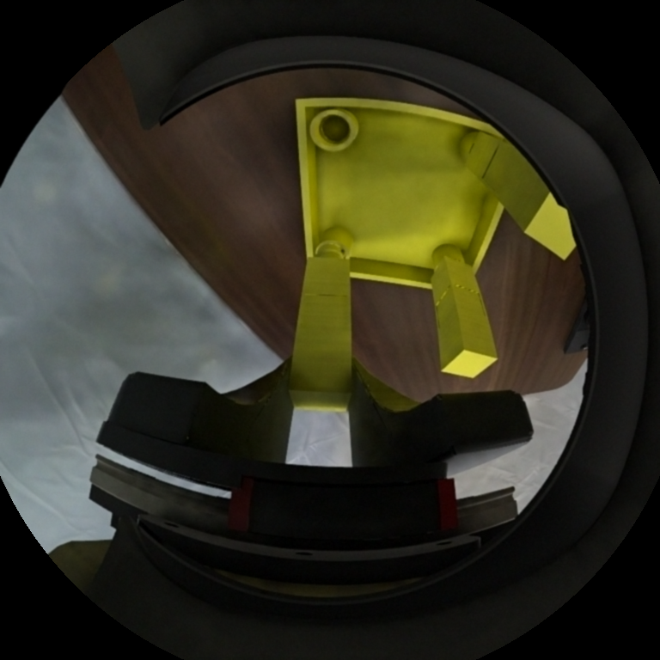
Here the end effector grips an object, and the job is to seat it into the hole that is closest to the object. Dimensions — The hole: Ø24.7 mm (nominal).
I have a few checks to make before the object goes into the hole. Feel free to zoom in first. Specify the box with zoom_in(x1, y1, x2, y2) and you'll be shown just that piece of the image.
zoom_in(240, 200, 410, 370)
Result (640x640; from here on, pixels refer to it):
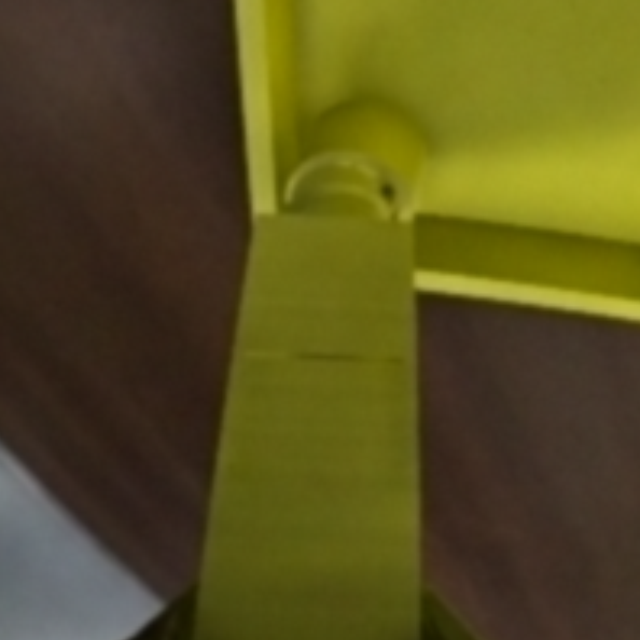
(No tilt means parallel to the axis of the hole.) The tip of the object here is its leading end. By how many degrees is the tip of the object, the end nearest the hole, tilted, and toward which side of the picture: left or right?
8° to the left
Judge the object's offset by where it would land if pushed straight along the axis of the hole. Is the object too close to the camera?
Yes.
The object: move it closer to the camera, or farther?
Farther
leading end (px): (336, 200)
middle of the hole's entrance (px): (349, 204)
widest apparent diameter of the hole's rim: 101 px
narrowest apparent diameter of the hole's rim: 79 px
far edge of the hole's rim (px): (337, 241)
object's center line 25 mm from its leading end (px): (331, 274)
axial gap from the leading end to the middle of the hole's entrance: 19.8 mm
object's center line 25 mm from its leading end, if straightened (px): (314, 271)
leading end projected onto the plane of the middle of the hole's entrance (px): (351, 152)
